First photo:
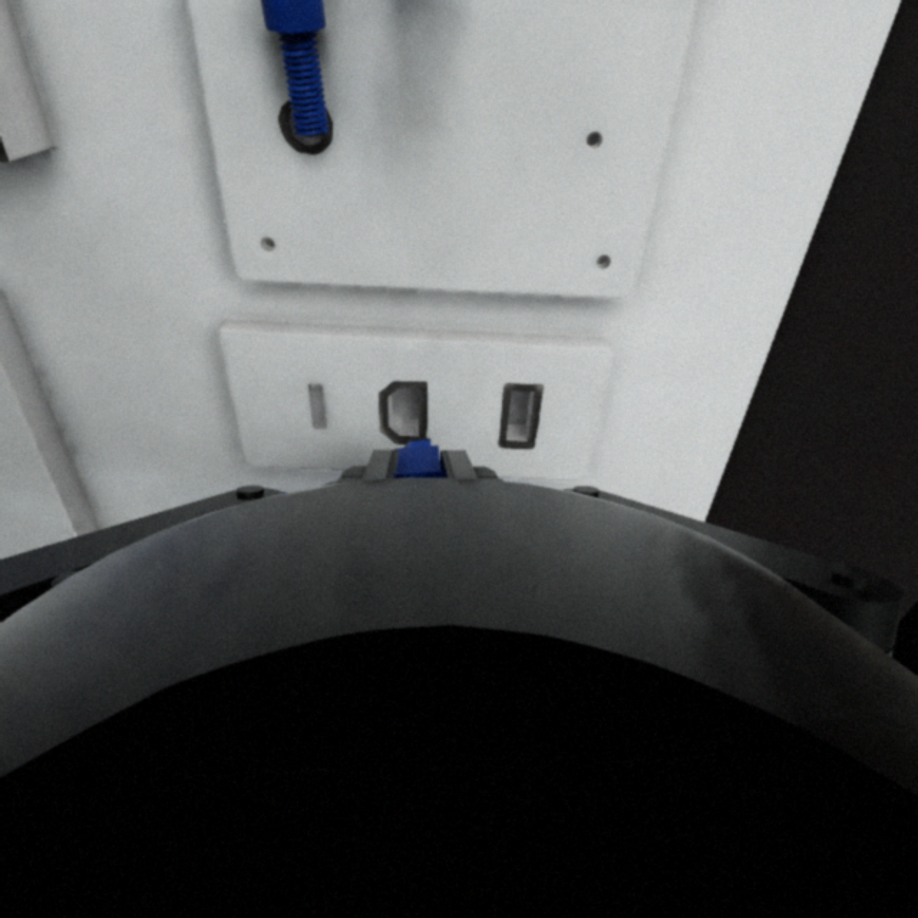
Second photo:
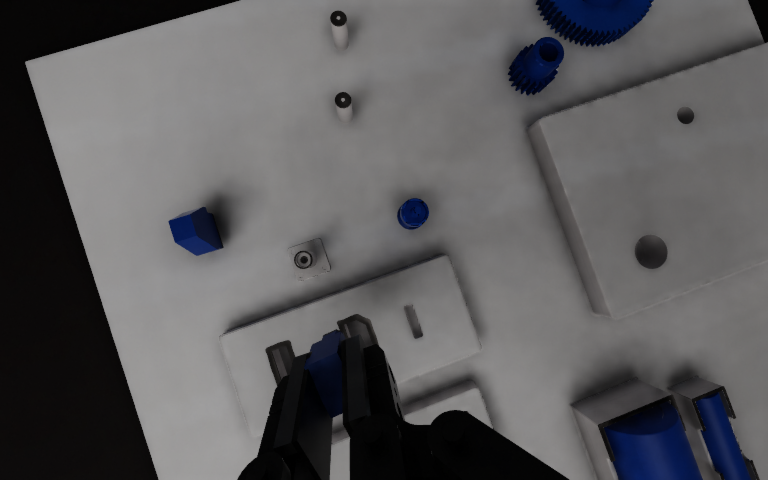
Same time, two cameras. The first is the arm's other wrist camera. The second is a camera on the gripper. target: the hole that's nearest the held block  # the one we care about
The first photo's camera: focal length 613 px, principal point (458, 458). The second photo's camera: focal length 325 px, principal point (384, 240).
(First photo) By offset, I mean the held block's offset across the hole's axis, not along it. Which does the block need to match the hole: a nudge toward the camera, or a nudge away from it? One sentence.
It needs a nudge toward the camera.
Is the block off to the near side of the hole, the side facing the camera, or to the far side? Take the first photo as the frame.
far
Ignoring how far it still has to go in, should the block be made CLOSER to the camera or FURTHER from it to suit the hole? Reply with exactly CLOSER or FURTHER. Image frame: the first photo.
CLOSER
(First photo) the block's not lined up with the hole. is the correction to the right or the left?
to the left
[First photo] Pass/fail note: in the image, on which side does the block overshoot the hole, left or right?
Right
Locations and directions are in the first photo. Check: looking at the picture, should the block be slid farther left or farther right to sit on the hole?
Farther left
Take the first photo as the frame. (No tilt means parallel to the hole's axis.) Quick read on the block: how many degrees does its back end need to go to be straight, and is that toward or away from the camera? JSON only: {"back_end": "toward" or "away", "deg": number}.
{"back_end": "away", "deg": 11}
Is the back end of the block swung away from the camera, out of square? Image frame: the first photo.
No
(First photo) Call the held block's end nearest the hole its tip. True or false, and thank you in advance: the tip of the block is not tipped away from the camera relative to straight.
False
